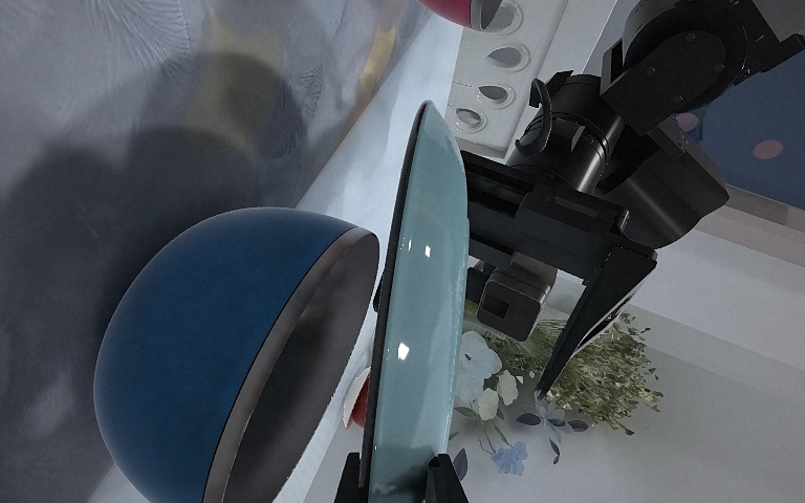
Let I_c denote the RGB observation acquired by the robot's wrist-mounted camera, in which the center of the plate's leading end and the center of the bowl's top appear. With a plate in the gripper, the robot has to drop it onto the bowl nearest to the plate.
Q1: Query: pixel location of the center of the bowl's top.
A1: (317, 376)
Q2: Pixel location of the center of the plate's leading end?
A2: (402, 329)
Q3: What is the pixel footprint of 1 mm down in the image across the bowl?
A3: 2.7
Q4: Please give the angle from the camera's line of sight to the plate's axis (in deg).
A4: 86°
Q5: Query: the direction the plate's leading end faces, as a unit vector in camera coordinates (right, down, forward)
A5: [-0.99, -0.11, 0.09]
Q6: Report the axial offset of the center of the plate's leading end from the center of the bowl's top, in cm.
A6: 2.37 cm
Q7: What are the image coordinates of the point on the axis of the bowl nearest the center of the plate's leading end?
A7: (372, 401)
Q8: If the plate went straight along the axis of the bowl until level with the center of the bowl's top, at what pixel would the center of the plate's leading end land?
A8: (350, 307)
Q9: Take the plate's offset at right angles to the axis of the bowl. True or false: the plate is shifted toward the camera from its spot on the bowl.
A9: False
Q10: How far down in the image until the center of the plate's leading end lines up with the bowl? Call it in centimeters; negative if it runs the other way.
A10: +3.05
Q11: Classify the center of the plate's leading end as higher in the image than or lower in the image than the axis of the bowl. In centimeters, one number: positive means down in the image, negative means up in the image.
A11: -3.05
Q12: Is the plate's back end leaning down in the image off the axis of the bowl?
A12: no
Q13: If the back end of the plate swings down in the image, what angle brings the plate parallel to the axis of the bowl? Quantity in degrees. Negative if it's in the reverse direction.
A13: +15
